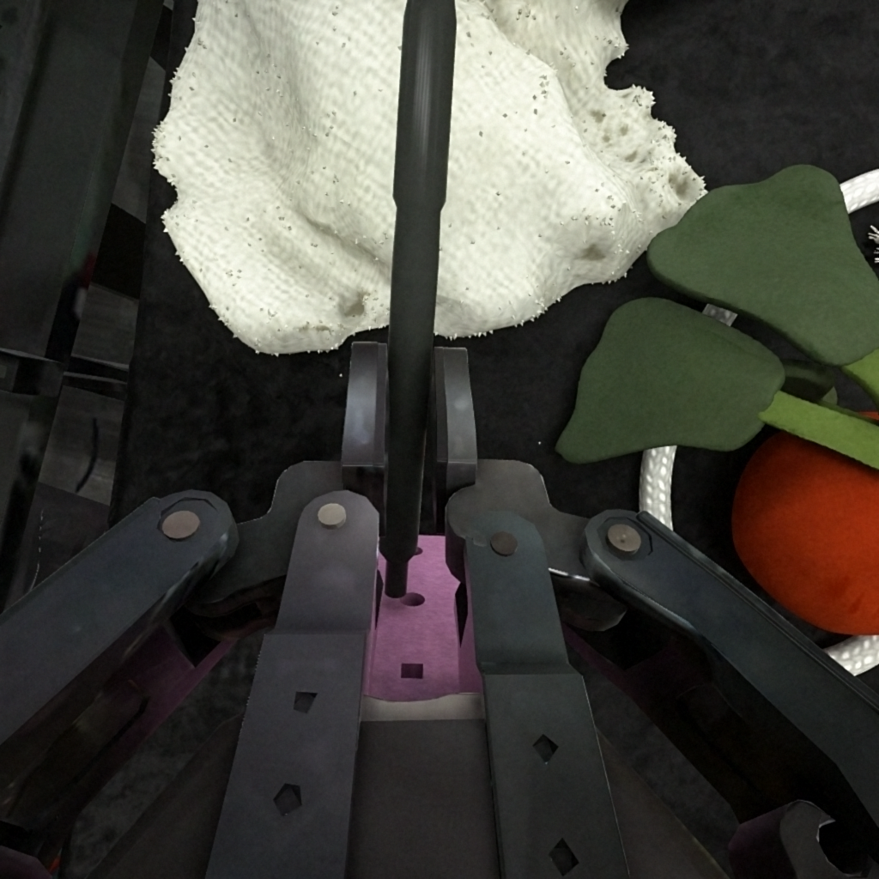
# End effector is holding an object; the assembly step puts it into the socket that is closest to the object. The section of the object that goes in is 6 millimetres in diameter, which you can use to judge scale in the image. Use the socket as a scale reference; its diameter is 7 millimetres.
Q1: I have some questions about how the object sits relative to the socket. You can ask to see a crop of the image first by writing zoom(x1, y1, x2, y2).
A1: zoom(290, 450, 450, 610)
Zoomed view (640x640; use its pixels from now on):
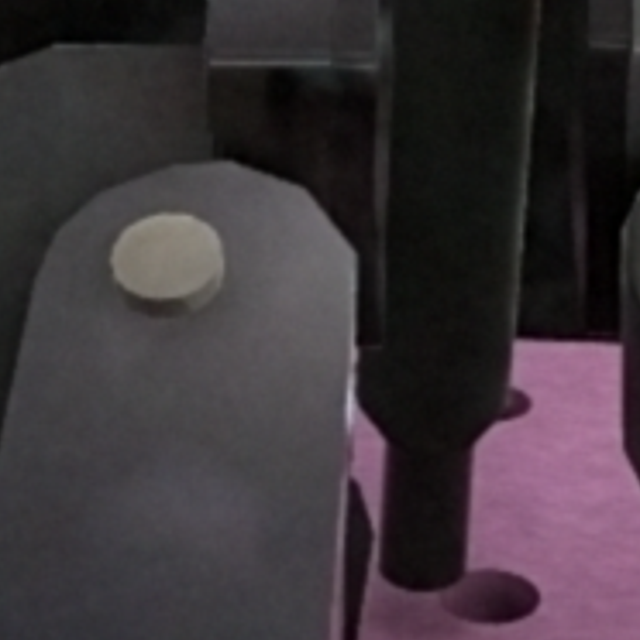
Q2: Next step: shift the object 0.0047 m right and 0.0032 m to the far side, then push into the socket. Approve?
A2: Not yet. Tilt the object's tail end 5 degrees to the far side, pivoting on its leading end. Then make that move, and slide it straight in.
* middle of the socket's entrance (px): [489, 596]
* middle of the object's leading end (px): [421, 564]
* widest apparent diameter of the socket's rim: 103 px
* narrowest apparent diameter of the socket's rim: 55 px
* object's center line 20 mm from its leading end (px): [438, 300]
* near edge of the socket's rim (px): [488, 624]
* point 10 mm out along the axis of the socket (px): [497, 464]
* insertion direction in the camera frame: [-0.07, 0.96, 0.26]
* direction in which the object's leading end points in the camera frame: [-0.08, 0.93, 0.35]
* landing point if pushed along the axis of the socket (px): [418, 619]
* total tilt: 5 degrees
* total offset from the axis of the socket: 0.0057 m
